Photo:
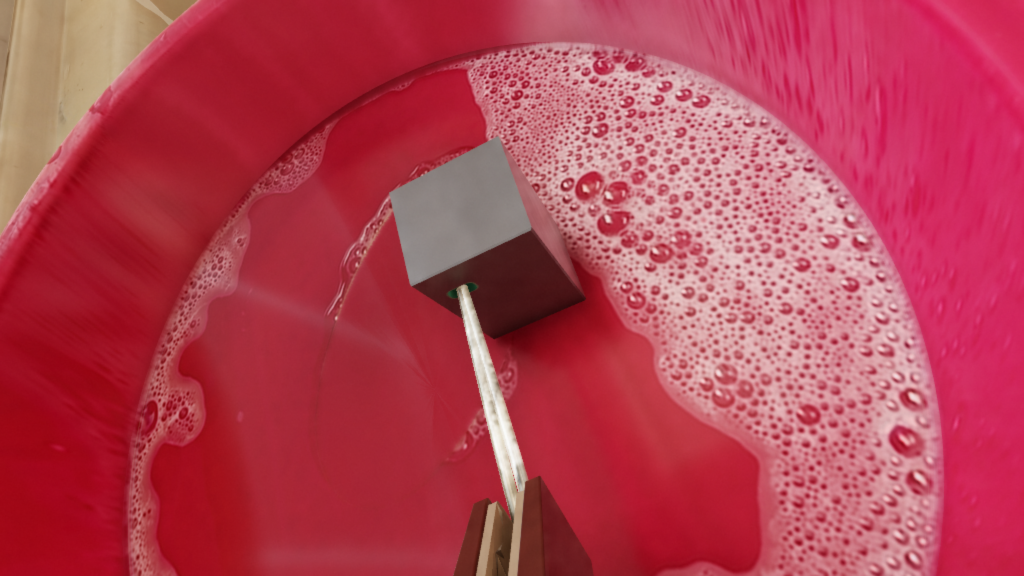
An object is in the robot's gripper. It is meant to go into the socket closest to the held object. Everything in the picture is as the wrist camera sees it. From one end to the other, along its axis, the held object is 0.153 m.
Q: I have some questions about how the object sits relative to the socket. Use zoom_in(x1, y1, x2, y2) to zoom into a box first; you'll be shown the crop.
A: zoom_in(400, 230, 540, 370)
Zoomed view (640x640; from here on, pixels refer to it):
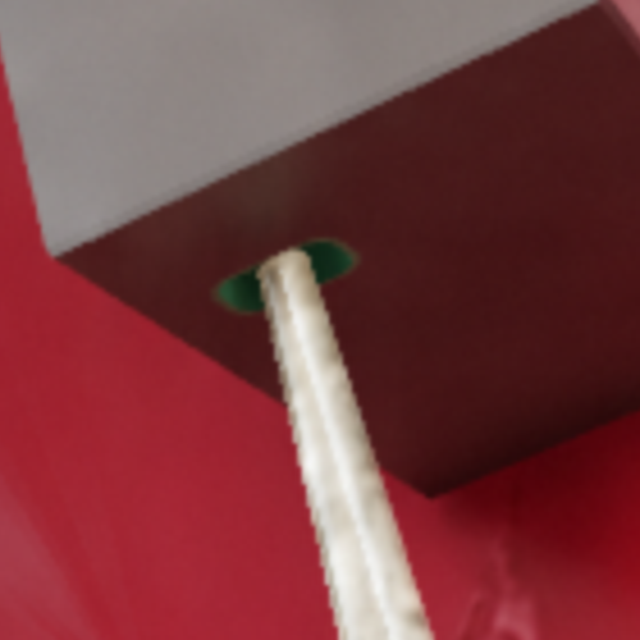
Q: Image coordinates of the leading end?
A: (281, 259)
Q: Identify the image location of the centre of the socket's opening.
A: (286, 277)
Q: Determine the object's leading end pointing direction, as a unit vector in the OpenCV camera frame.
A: [-0.27, -0.78, 0.56]
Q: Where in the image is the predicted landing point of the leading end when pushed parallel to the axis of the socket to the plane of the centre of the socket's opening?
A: (273, 229)
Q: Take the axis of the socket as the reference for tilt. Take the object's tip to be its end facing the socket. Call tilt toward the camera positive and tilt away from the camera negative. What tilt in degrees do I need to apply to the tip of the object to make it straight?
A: +8°
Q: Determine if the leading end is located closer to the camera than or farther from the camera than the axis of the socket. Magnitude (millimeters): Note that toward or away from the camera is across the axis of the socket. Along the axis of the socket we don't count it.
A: Closer, 6 mm
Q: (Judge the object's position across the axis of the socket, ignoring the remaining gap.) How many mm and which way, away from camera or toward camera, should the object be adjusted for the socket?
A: 6 mm away from the camera.
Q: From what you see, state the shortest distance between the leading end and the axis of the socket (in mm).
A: 6 mm
